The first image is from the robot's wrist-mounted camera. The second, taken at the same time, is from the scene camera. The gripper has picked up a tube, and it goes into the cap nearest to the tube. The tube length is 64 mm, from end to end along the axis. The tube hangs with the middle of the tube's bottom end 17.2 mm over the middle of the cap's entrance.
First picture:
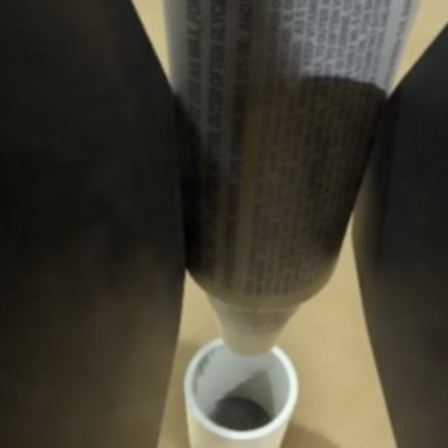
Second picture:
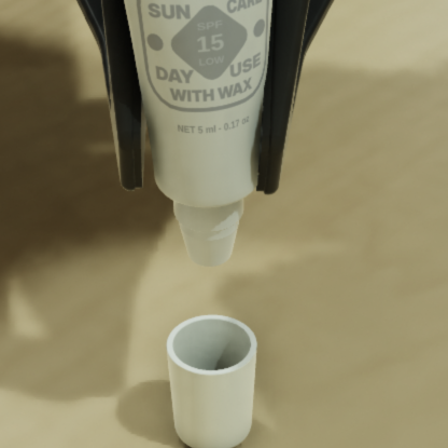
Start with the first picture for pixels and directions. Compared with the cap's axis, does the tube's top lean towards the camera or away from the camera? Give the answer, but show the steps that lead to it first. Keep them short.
If it were straight, the tube would be seen about 28° from end-on
It's seen about 33° from end-on
Its top leans 33 - 28 = 5° away from the camera, so its leading end points towards the camera
Answer: Away

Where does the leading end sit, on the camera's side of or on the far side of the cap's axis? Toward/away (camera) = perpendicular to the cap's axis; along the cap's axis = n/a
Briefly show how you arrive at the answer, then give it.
The first picture: leading end at x=249, y=333, cap at x=241, y=384
The second picture: leading end at x=210, y=254, cap at x=211, y=343
Let g be the gap along the axis, d the offset away from the first picture's camera, and s the offset to the right in the first picture
s ≈ 0.0 mm
In the first picture it looks 5.8 mm out along the axis: 0.42 g + 0.91 d = 5.8
In the second picture it looks 14.0 mm out along the axis: 0.75 g - 0.65 d + 0.09 s = 14.0
Solving: g = 17.3 mm, d = -1.6 mm
Answer: Camera's side

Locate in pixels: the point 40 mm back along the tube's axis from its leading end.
x=286, y=53

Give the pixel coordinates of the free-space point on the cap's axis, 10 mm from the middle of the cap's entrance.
x=246, y=350

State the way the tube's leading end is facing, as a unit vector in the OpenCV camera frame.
[-0.09, 0.64, 0.77]

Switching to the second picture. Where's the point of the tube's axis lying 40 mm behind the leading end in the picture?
x=201, y=27

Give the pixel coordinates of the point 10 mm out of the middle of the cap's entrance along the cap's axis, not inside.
x=210, y=296

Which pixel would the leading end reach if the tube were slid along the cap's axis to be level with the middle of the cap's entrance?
x=212, y=337

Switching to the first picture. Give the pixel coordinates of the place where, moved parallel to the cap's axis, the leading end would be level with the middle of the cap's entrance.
x=240, y=395

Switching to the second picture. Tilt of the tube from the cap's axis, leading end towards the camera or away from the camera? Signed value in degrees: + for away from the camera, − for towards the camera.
+5

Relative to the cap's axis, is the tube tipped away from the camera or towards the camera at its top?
Towards
